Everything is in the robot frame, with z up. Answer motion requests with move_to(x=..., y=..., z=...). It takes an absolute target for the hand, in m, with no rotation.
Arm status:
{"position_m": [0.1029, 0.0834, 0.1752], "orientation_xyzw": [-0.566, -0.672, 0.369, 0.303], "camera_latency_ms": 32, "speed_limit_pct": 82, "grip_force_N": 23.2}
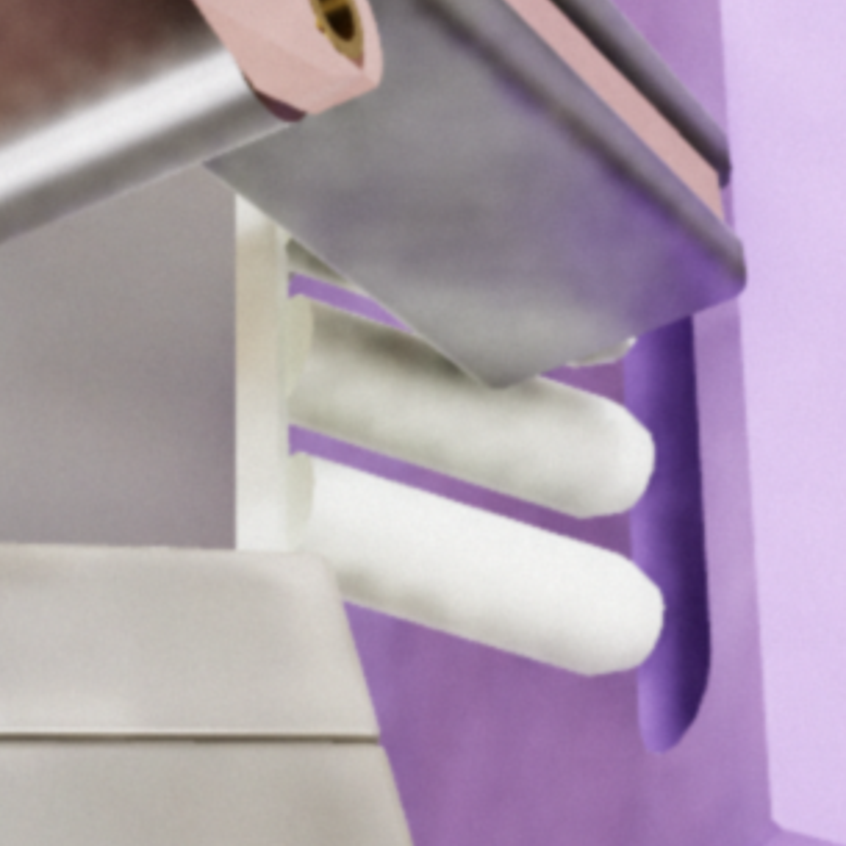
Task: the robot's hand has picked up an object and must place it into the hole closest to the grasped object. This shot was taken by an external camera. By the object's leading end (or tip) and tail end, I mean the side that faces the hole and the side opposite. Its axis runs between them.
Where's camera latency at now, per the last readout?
32 ms
